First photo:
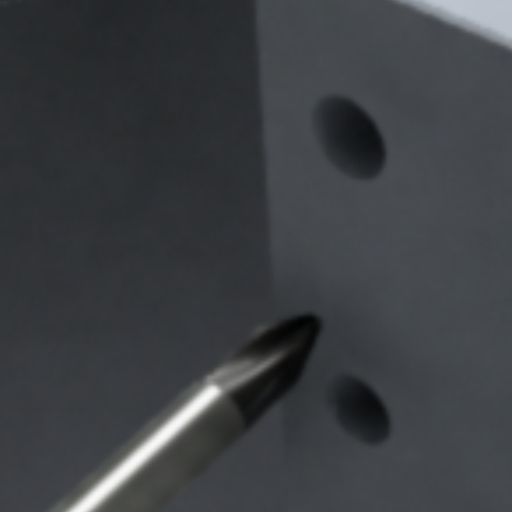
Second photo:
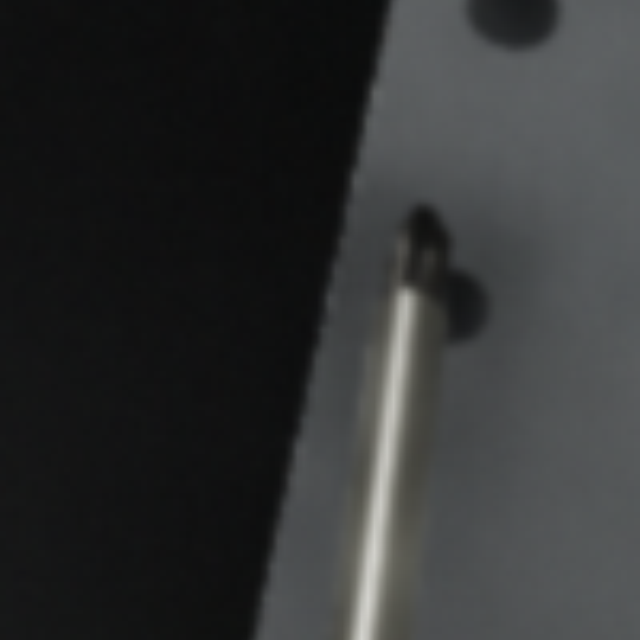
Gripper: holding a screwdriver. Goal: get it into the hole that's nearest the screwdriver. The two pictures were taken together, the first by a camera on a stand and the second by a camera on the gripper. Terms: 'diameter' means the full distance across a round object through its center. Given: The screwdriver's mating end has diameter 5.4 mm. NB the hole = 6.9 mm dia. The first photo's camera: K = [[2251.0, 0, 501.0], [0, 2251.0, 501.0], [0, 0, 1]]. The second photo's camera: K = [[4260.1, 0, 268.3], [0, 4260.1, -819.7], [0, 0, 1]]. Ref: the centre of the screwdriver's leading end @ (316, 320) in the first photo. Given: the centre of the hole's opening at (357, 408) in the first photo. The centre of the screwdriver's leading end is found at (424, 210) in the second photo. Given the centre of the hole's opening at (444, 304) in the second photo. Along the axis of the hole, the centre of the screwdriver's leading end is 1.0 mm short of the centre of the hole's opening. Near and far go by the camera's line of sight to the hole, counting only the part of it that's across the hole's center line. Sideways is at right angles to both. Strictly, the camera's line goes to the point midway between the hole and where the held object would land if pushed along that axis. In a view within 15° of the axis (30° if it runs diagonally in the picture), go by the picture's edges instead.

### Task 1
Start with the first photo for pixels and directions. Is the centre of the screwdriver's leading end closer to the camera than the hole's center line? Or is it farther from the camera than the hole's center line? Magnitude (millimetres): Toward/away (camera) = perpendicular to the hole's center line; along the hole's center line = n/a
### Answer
5.0 mm closer
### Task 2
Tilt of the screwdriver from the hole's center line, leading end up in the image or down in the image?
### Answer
Up
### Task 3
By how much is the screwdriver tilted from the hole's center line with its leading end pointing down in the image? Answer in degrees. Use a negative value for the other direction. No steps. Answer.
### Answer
-3
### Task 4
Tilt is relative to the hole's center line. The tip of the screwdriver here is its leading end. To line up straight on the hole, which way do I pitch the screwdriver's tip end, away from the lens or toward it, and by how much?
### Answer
Toward the lens, 3°
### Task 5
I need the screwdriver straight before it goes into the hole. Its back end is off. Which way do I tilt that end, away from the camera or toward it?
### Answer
Away from the camera.
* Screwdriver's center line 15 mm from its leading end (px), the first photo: (198, 426)
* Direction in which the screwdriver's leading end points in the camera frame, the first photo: [0.54, -0.58, 0.61]
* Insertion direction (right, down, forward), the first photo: [0.59, -0.56, 0.58]
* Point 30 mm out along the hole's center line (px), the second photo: (383, 576)
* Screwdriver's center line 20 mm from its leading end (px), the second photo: (401, 385)
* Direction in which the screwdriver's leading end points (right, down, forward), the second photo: [0.11, -0.38, 0.92]
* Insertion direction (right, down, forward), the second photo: [0.17, -0.37, 0.91]
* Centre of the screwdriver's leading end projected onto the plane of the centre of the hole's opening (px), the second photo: (426, 202)
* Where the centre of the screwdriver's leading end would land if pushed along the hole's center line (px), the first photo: (325, 313)
